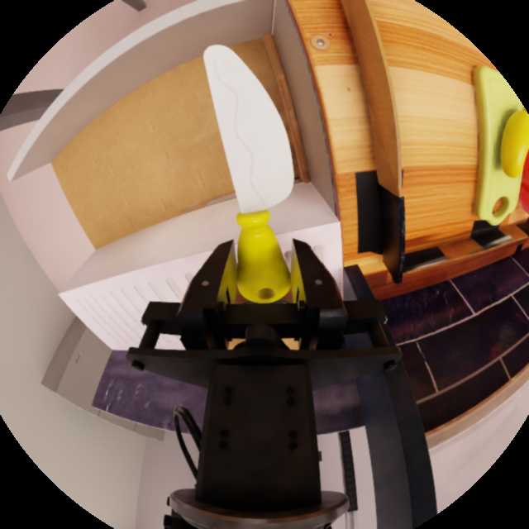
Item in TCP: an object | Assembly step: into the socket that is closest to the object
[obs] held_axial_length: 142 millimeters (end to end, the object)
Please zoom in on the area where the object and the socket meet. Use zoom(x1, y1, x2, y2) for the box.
zoom(120, 110, 420, 410)
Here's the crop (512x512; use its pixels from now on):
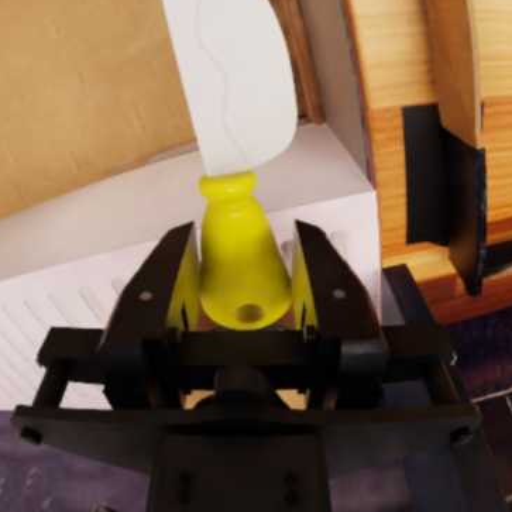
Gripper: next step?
Tilt the object's rear end 4° right and 2° closer to the camera, pivoting on its leading end. Move the object 2.5 mm left and 6.4 mm closer to the camera. Then push it straight in.
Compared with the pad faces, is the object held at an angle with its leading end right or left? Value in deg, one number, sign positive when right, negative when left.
5
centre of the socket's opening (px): [245, 342]
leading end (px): [251, 324]
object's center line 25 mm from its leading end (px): [243, 271]
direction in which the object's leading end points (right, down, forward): [0.11, 0.81, 0.58]
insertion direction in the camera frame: [0.05, 0.79, 0.61]
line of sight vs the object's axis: 45°
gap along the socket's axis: 2.6 mm
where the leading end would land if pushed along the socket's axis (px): [251, 329]
